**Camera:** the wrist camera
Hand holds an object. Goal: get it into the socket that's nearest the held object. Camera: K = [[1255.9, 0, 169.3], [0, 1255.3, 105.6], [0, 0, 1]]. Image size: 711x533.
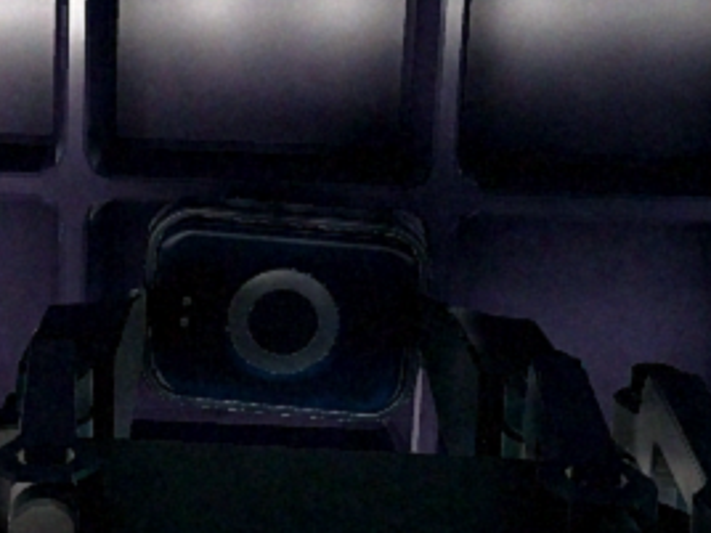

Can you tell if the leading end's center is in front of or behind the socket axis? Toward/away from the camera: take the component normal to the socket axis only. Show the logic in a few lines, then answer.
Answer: Leading end at (280, 300), socket at (251, 339)
Gap along the axis ≈ 15.0 mm
Pushed straight in, it lands at (276, 275)
Its miss has a component of 61.2 px toward the viewer
Scale that way ≈ 4.79 px/mm
Offset = 61.2 / 4.79 = 12.8 mm
Answer: In front
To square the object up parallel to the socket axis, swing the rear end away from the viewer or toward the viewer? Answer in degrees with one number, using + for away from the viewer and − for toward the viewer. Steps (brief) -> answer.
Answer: If it were straight, the object would be seen about 19° from end-on
It's seen about 22° from end-on
Its rear end leans 22 - 19 = 3° away from the viewer, so its leading end points toward the viewer
Answer: -3
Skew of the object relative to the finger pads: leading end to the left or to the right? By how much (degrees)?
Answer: 0 degrees
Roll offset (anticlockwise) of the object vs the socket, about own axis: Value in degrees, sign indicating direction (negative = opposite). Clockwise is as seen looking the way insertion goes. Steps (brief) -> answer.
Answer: Across its leading end, its midline runs from (144, 287) to (418, 313)
Matched to the socket, that would run from (144, 294) to (418, 306)
So it's rolled about 3° clockwise
Answer: -3
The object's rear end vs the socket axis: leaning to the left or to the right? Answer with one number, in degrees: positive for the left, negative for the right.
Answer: 1
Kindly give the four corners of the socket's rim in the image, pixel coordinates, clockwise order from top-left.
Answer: (84, 197), (431, 209), (412, 477), (79, 463)
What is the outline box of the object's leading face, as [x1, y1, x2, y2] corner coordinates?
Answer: [140, 192, 424, 404]
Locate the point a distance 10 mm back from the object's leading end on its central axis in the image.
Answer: (282, 321)
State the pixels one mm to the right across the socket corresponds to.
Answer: 5.0
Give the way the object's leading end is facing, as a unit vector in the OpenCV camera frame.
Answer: [0.05, -0.22, 0.97]
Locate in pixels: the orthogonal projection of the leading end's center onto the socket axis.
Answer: (253, 368)
